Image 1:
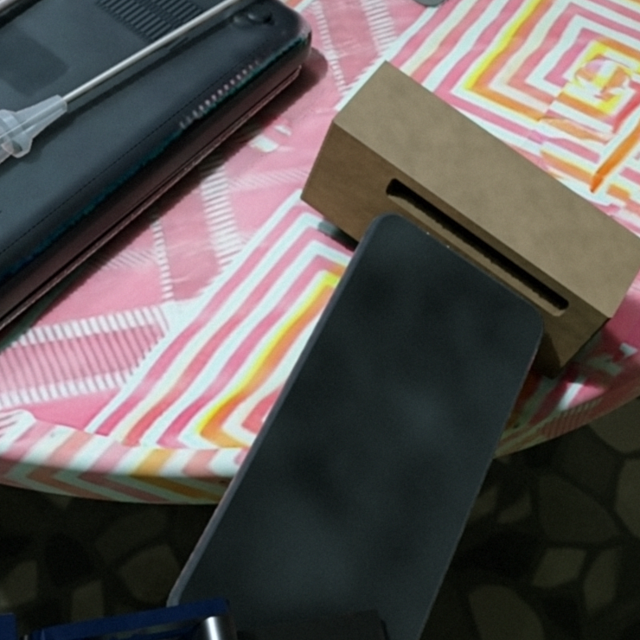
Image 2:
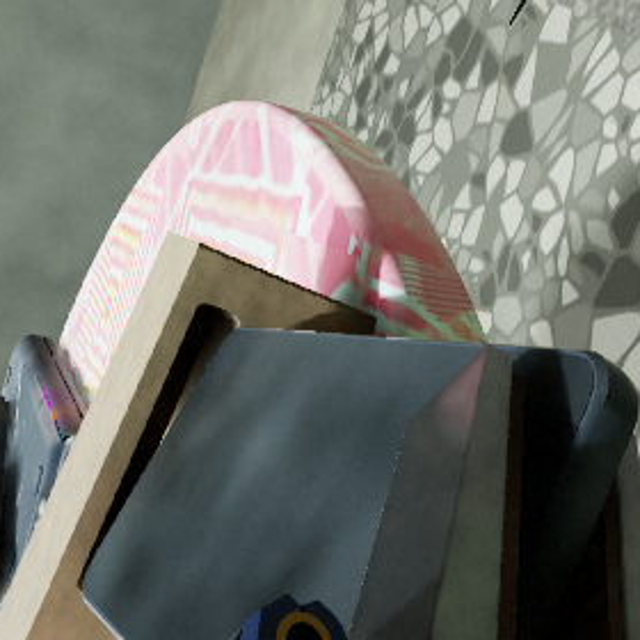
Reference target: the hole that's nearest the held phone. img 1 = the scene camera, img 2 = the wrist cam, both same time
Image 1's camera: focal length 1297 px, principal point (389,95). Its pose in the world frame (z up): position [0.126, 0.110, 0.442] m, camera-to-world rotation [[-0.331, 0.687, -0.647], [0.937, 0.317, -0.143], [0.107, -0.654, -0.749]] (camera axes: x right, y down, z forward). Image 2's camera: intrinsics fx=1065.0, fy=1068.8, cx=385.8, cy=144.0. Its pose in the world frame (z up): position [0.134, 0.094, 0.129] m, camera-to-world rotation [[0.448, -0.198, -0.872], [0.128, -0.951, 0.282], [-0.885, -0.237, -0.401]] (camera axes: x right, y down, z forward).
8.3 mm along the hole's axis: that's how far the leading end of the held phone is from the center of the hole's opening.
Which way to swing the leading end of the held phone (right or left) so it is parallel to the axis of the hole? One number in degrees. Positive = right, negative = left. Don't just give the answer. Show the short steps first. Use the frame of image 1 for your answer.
Leading end at (464,262)
50 mm back along its center line: (412,374)
If it were straight, that would be at (393,362)
The difference has a component of 22.2 px right
At about 2.95 px/mm, that's 22.2 / 2.95 = 7.5 mm
Its rear end leans asin(7.5 / 50) = 9° that way, so its leading end points left
=> +9
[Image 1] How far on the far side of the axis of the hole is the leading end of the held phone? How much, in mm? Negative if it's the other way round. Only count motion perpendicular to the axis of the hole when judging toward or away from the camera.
0.0
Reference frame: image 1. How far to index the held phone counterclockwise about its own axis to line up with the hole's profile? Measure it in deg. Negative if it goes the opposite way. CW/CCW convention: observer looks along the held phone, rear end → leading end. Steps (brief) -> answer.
Across its leading end, its midline runs from (389,211) to (538,312)
Matched to the hole, that would run from (384,219) to (545,306)
So it's rolled about 11° clockwise
=> +11
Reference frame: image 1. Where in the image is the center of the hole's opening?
(475,247)
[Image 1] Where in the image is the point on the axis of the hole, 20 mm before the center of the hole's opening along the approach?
(448,284)
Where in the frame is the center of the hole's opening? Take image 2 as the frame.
(161,449)
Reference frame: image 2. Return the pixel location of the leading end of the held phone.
(168,457)
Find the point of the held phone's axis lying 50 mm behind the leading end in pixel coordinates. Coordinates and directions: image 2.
(233,487)
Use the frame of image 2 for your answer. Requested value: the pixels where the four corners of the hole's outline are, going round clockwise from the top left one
(200,299), (243,316), (121,603), (73,590)
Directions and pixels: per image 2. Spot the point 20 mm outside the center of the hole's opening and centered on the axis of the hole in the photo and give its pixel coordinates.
(178,471)
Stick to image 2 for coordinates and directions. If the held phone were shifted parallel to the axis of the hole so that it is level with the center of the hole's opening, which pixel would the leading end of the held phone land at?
(161,449)
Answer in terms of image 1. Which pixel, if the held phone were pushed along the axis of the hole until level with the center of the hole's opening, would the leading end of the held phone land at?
(475,247)
